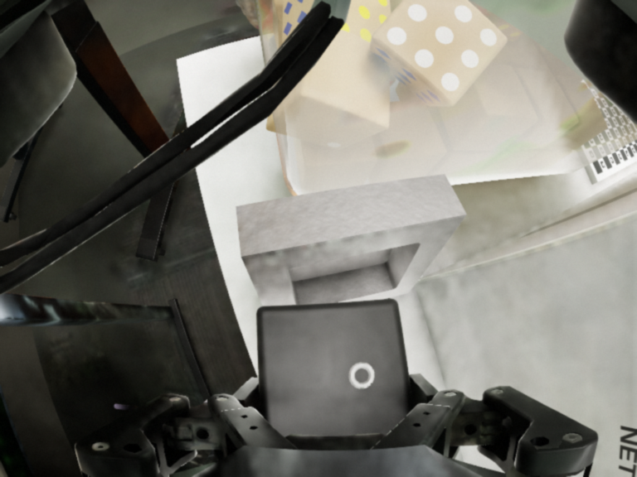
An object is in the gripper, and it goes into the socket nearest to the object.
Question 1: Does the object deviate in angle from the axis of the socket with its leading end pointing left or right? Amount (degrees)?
right, 8°

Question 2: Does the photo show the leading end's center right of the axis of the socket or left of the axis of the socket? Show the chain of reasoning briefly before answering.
Leading end at [322, 317], socket at [352, 281]
Gap along the axis ≈ 17.6 mm
Pushed straight in, it lands at [316, 290]
Its miss has a component of 37.4 px left
Scale that way ≈ 1.61 px/mm
Offset = 37.4 / 1.61 = 23.2 mm
Answer: left

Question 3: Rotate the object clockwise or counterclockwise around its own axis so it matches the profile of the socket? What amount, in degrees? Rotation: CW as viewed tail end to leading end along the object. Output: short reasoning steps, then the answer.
Across its leading end, its midline runs from [259, 320] to [380, 312]
Matched to the socket, that would run from [260, 321] to [382, 310]
So it's rolled about 7° clockwise
Answer: counterclockwise, 7°

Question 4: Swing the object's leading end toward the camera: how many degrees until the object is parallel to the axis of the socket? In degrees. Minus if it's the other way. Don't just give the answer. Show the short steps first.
If it were straight, the object would be seen about 75° from end-on
It's seen about 78° from end-on
Its tail end leans 78 - 75 = 3° away from the camera, so its leading end points toward the camera
Answer: -3

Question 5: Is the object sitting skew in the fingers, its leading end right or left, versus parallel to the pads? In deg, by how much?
left, 5°

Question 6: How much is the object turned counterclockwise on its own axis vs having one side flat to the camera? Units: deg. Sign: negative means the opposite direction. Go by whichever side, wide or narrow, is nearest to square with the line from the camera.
-11
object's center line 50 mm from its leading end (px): [331, 399]
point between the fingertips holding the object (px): [336, 390]
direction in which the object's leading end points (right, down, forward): [-0.10, -0.89, 0.45]
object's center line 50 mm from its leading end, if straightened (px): [342, 397]
